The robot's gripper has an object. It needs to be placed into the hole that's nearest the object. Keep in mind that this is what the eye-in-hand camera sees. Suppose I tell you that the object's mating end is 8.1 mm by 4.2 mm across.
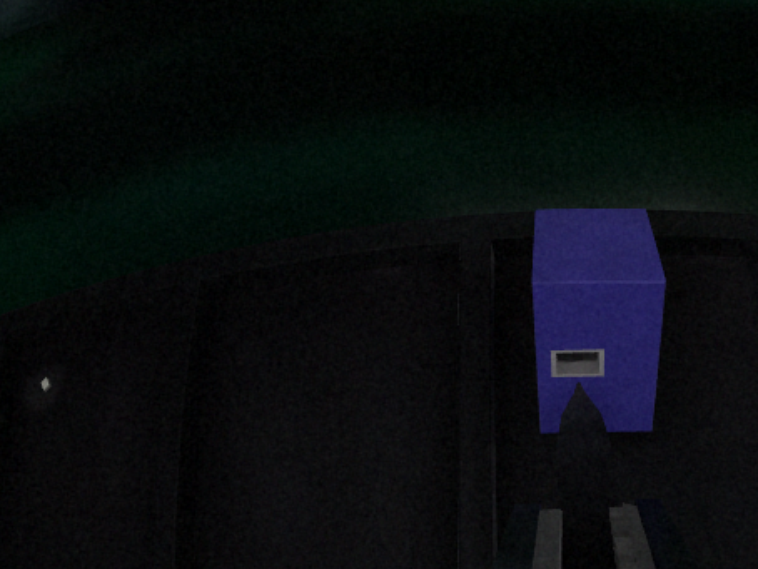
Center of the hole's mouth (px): x=577, y=363
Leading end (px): x=578, y=385
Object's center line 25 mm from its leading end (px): x=579, y=412
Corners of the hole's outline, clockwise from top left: x=556, y=353, x=599, y=352, x=598, y=373, x=556, y=374
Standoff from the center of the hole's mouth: 6 mm
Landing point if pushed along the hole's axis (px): x=578, y=371
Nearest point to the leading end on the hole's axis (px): x=578, y=376
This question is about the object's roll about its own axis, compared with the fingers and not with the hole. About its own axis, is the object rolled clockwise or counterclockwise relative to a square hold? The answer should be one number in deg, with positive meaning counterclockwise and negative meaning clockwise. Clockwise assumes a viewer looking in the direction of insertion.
-1
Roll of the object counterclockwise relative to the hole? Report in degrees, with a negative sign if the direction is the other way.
1
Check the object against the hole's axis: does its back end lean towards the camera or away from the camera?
Towards
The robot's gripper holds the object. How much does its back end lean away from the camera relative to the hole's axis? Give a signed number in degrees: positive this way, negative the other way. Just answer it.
-24
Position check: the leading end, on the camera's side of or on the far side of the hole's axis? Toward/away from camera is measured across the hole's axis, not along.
Far side
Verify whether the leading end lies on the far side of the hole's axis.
Yes
